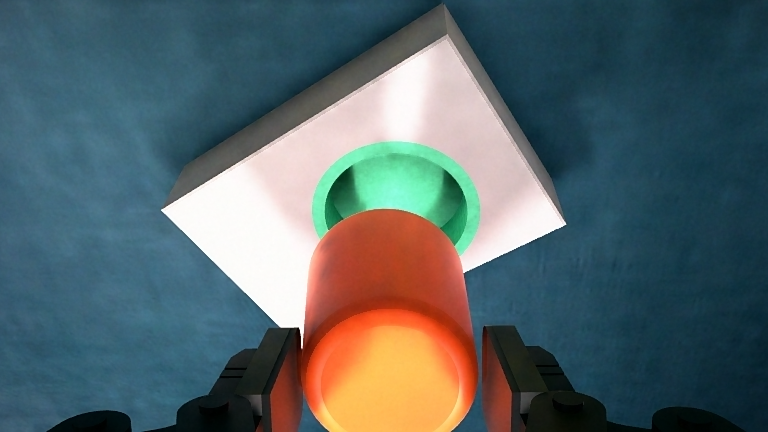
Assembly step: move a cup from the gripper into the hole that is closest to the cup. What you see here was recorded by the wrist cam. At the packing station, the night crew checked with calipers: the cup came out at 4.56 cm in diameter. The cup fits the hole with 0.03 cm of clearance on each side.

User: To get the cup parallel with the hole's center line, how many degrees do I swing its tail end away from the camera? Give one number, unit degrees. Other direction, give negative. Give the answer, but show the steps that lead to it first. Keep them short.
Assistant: If it were straight, the cup would be seen about 41° from end-on
It's seen about 25° from end-on
Its tail end leans 41 - 25 = 16° toward the camera, so its leading end points away from the camera
Answer: 16
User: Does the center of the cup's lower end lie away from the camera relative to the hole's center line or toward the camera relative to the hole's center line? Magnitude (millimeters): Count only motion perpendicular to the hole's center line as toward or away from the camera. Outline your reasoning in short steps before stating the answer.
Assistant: Leading end at [385, 281], hole at [395, 215]
Gap along the axis ≈ 28.3 mm
Pushed straight in, it lands at [387, 225]
Its miss has a component of 10.0 px away from the camera
Scale that way ≈ 2.5 px/mm
Offset = 10.0 / 2.5 = 4.0 mm
Answer: away, 4.0 mm
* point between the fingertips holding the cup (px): [392, 375]
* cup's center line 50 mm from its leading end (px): [383, 377]
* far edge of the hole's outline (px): [393, 270]
